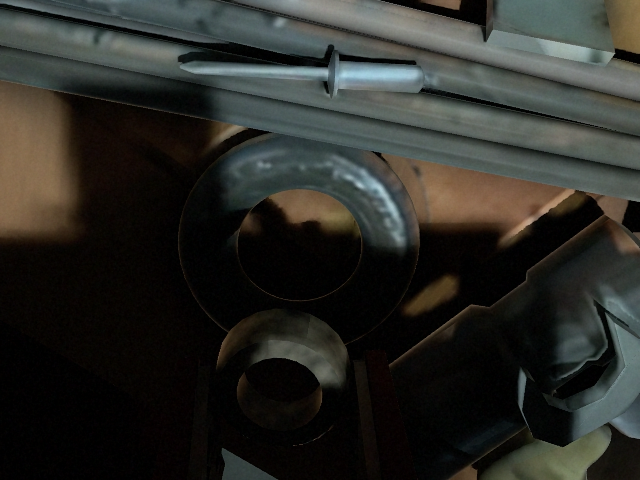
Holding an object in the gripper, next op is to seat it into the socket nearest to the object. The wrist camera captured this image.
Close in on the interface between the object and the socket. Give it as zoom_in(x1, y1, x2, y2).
zoom_in(50, 10, 430, 390)
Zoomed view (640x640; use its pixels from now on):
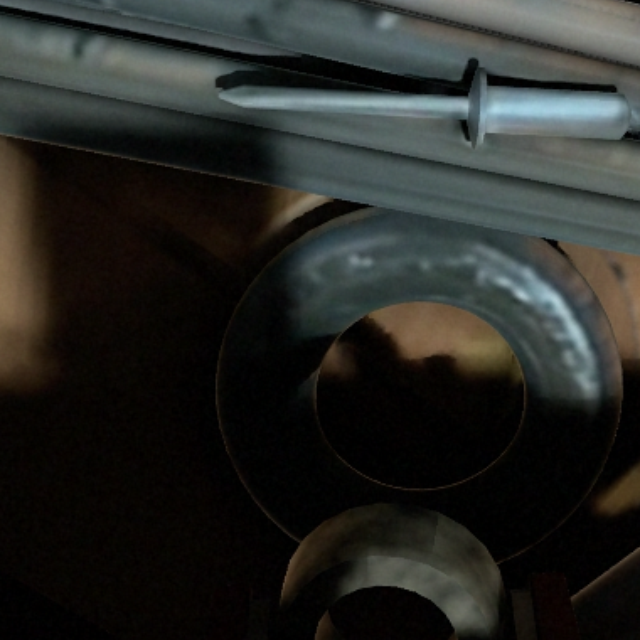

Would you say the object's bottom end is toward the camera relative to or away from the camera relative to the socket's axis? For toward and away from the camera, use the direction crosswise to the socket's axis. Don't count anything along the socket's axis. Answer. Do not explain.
away

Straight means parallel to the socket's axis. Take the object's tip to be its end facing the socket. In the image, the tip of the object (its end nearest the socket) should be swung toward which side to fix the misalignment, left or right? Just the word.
left

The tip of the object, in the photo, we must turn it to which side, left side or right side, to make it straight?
left
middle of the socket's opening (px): (421, 414)
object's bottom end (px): (394, 602)
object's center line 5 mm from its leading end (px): (389, 629)
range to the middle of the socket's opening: 15.5 cm
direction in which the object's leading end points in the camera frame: [0.05, -0.37, 0.93]

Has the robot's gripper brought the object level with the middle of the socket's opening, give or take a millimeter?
no
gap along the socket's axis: 32.6 mm
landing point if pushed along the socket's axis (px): (396, 460)
